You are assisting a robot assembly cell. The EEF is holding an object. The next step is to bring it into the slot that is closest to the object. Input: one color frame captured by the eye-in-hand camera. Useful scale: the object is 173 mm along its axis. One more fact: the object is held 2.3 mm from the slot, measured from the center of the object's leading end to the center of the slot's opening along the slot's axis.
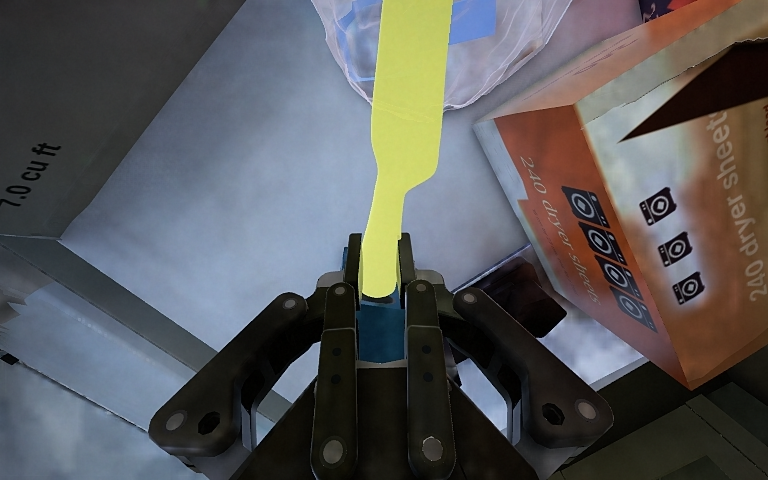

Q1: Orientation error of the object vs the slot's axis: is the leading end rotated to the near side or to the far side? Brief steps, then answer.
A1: If it were straight, the object would be seen about 59° from end-on
It's seen about 31° from end-on
Its back end leans 59 - 31 = 28° to the near side, so its leading end points to the far side
So: far side
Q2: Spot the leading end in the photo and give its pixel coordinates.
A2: [375, 295]
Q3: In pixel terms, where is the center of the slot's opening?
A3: [372, 296]
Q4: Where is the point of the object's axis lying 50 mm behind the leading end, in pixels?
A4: [384, 246]
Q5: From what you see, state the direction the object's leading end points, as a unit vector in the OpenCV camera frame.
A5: [-0.11, 0.67, 0.74]
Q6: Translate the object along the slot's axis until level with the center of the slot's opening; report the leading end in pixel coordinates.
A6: [375, 298]
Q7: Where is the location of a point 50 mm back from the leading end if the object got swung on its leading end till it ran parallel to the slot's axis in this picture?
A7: [392, 225]
